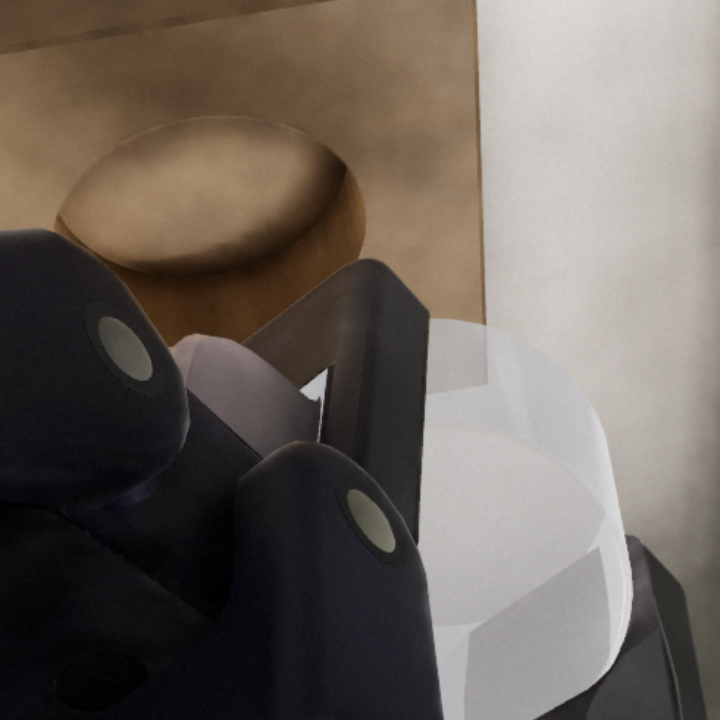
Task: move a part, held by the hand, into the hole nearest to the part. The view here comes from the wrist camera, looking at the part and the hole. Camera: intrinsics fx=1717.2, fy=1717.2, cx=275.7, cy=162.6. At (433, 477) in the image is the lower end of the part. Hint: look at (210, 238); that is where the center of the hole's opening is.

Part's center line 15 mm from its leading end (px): (433, 577)
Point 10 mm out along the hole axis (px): (222, 311)
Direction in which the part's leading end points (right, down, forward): [0.09, -0.34, 0.94]
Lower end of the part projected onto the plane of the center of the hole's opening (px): (366, 221)
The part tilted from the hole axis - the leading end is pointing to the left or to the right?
Right
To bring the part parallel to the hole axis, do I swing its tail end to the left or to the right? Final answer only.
Right
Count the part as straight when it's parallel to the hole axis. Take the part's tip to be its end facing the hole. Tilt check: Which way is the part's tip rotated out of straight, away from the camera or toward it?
The tip is rotated 22.7° away from the camera.
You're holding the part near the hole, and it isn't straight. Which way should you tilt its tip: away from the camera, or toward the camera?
toward
